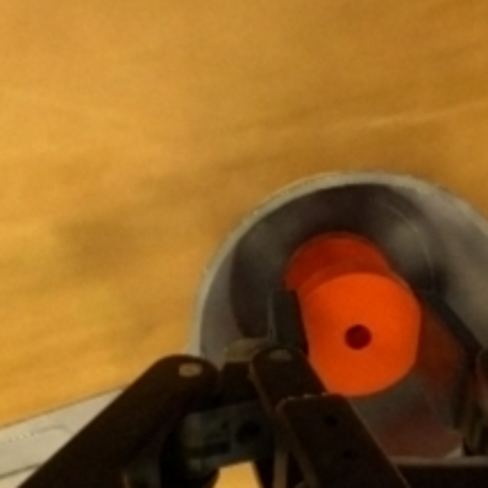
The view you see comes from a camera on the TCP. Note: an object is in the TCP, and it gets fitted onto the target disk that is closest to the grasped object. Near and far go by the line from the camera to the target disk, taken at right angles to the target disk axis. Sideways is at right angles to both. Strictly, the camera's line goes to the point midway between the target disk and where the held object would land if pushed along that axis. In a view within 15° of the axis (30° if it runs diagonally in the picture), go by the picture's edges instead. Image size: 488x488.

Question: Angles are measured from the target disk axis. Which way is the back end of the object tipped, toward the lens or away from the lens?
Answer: Away from the lens

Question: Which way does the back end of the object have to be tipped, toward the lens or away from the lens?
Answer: Toward the lens

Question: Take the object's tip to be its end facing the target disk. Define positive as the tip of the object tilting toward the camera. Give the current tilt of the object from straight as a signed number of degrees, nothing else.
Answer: 7
